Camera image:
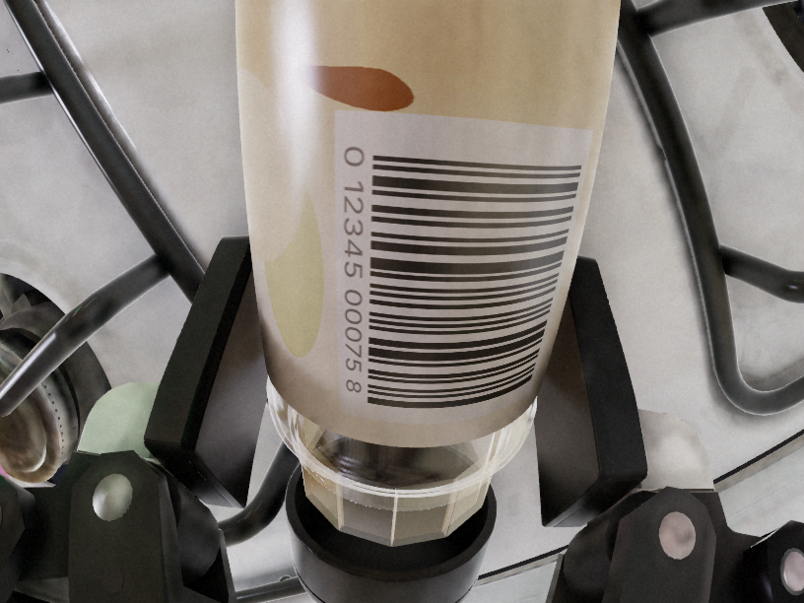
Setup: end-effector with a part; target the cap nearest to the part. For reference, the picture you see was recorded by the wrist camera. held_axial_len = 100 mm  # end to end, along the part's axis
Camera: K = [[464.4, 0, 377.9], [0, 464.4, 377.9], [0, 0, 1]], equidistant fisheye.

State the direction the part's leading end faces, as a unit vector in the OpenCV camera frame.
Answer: [-0.03, 0.78, 0.63]

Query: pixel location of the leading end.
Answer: (396, 464)

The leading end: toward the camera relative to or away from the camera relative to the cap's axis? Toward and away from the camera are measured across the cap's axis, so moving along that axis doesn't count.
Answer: Away

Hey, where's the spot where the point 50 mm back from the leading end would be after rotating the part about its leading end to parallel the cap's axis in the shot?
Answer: (416, 206)

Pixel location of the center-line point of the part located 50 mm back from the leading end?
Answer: (414, 218)

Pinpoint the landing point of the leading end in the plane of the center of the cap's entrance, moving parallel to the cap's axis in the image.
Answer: (393, 487)

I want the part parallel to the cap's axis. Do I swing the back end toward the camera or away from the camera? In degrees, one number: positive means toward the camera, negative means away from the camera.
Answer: -9

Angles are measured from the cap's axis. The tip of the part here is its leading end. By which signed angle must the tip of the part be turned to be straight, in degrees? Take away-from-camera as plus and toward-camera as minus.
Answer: -9°

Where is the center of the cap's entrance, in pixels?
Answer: (392, 493)

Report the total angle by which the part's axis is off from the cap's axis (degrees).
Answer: 9 degrees
